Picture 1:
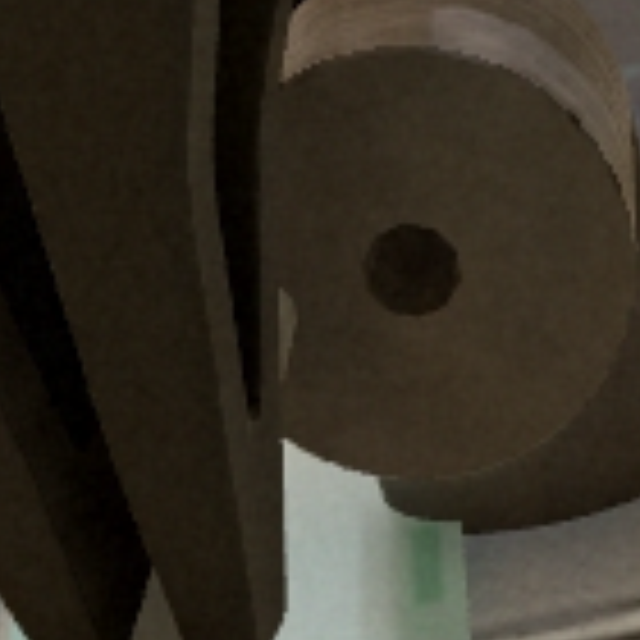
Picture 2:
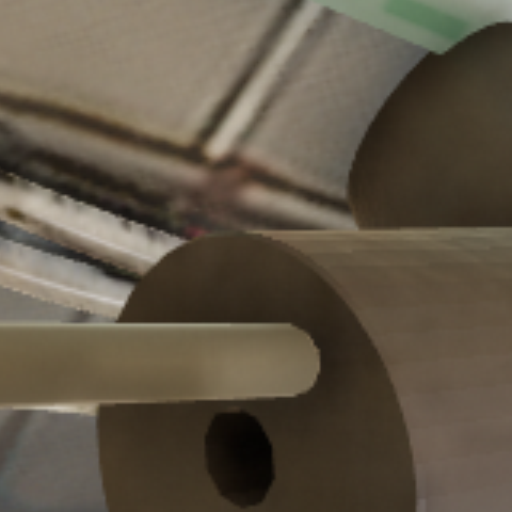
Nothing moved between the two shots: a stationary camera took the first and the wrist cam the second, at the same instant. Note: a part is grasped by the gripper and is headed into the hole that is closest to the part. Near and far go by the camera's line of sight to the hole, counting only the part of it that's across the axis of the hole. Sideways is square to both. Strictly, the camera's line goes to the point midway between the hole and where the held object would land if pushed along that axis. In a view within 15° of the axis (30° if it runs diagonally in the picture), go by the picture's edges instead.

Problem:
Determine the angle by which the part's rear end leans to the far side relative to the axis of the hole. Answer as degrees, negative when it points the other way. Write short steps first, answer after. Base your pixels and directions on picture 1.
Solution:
Leading end at (263, 310)
10 mm back along its center line: (252, 353)
If it were straight, that would be at (249, 346)
The difference has a component of 5.9 px to the far side
At about 12.3 px/mm, that's 5.9 / 12.3 = 0.5 mm
Its rear end leans asin(0.5 / 10) = 3° that way, so its leading end points to the near side
Final answer: 3

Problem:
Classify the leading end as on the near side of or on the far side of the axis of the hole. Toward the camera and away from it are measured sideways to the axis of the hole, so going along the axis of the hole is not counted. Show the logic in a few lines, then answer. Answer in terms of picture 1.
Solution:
Picture 1: leading end at (263, 310), hole at (411, 270)
Picture 2: leading end at (298, 359), hole at (238, 457)
Let g be the gap along the axis, d the offset away from picture 1's camera, and s the offset to the right in picture 1
s ≈ -10.3 mm
In picture 1 it looks 5.9 mm out along the axis: 0.28 g + 0.96 d + 0.08 s = 5.9
In picture 2 it looks -6.0 mm out along the axis: 0.7 g + 0.71 s = -6.0
Solving: g = 1.9 mm, d = 6.5 mm
Final answer: far side

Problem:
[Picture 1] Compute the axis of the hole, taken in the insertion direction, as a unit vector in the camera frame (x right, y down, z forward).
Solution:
[-0.03, -0.34, 0.94]

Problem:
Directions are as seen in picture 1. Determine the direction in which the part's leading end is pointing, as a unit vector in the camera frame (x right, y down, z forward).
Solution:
[-0.04, -0.40, 0.92]

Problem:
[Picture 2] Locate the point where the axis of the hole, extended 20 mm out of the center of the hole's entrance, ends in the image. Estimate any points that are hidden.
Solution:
(52, 481)

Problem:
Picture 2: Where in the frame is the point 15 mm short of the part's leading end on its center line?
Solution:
(153, 362)

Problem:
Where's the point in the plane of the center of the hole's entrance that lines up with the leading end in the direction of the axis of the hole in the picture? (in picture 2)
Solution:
(314, 358)

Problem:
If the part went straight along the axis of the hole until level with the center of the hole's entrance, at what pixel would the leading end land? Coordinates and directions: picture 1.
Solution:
(266, 303)

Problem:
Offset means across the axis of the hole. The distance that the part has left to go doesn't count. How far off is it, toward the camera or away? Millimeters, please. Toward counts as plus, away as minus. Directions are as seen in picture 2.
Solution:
+10.1 mm
